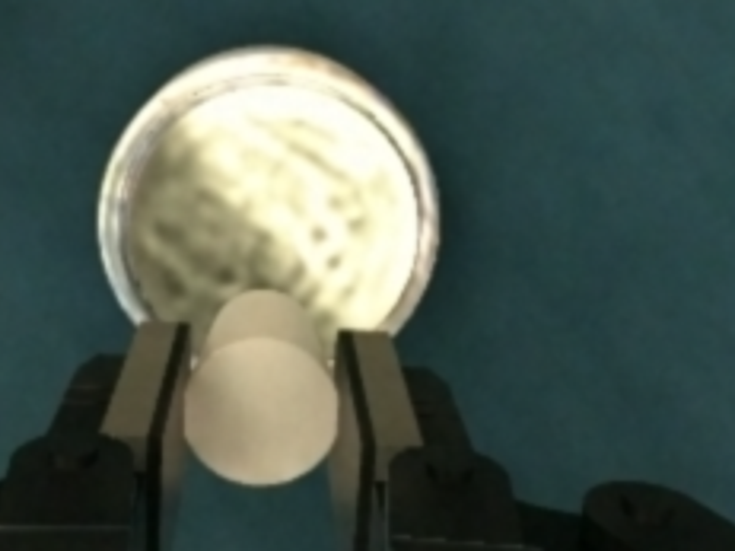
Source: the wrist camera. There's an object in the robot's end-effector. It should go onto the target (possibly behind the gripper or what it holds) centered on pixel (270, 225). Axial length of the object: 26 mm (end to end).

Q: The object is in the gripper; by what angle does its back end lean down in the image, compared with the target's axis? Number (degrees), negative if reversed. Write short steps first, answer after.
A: Leading end at (262, 335)
20 mm back along its center line: (261, 394)
If it were straight, that would be at (264, 377)
The difference has a component of 17.4 px down in the image
At about 7.15 px/mm, that's 17.4 / 7.15 = 2.4 mm
Its back end leans asin(2.4 / 20) = 7° that way, so its leading end points up in the image
=> +7
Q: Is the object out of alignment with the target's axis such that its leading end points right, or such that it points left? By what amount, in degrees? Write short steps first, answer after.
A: Leading end at (262, 335)
20 mm back along its center line: (261, 394)
If it were straight, that would be at (264, 377)
The difference has a component of 3.1 px left
At about 7.45 px/mm, that's 3.1 / 7.45 = 0.4 mm
Its back end leans asin(0.4 / 20) = 1° that way, so its leading end points right
=> 1° right
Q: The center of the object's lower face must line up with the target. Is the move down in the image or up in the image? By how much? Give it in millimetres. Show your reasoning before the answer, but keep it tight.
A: Leading end at (262, 335), target at (270, 225)
Gap along the axis ≈ 32.0 mm
Pushed straight on, it lands at (260, 284)
Its miss has a component of 58.5 px down in the image
Scale that way ≈ 5.53 px/mm
Offset = 58.5 / 5.53 = 10.6 mm
=> 10.6 mm up
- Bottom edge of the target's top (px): (270, 374)
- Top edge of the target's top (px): (269, 70)
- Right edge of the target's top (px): (424, 224)
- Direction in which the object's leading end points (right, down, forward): [-0.02, -0.28, 0.96]
